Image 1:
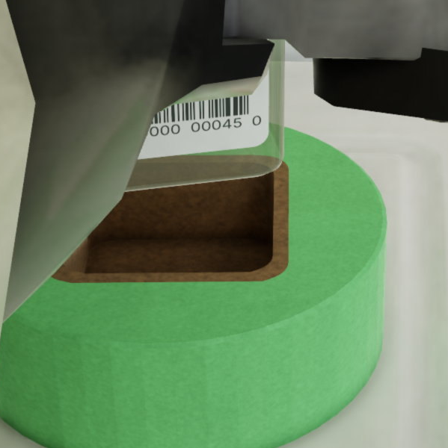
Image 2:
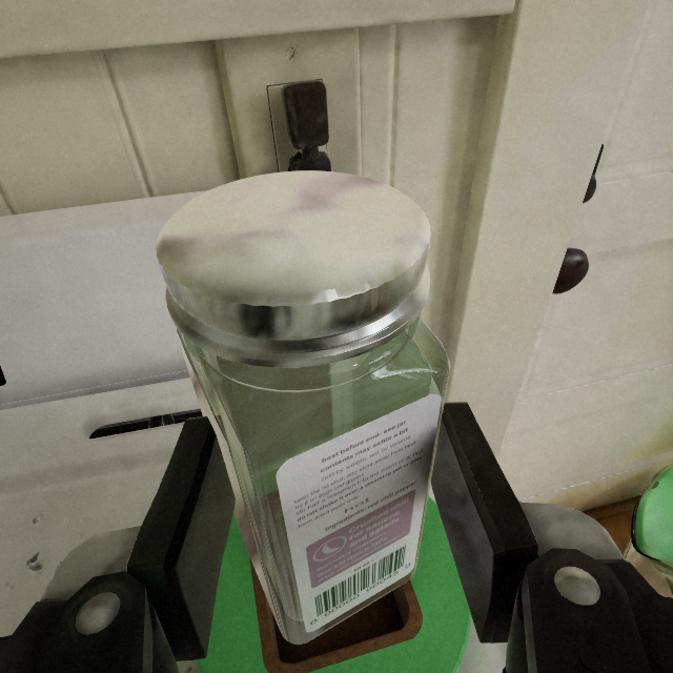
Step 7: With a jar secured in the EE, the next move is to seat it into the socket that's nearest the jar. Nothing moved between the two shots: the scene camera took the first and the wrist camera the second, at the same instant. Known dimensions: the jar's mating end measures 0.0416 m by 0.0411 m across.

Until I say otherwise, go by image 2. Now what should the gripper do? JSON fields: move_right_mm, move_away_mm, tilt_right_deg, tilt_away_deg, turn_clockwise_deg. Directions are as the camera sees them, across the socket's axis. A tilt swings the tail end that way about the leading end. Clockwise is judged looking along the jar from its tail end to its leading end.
{"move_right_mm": 0.4, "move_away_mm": -0.1, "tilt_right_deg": -1, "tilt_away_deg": -1, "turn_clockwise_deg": 14}

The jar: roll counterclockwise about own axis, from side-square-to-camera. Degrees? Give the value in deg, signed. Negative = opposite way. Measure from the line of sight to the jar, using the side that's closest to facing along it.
+22

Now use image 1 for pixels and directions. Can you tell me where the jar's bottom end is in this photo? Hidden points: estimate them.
(166, 140)

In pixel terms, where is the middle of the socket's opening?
(173, 214)

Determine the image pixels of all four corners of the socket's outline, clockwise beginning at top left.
(84, 163), (274, 161), (272, 271), (58, 273)

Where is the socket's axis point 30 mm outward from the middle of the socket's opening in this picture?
(165, 87)

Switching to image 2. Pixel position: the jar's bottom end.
(325, 548)

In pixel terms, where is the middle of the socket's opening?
(329, 573)

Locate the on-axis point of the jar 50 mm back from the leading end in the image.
(315, 444)

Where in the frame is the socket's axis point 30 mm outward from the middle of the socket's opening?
(323, 528)

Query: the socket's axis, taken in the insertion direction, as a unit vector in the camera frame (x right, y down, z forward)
[0.04, 0.74, 0.67]

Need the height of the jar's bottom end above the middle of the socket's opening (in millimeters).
18 mm

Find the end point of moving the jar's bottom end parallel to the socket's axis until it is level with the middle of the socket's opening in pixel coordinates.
(328, 573)

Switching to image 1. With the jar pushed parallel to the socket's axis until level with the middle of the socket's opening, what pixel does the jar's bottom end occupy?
(171, 214)
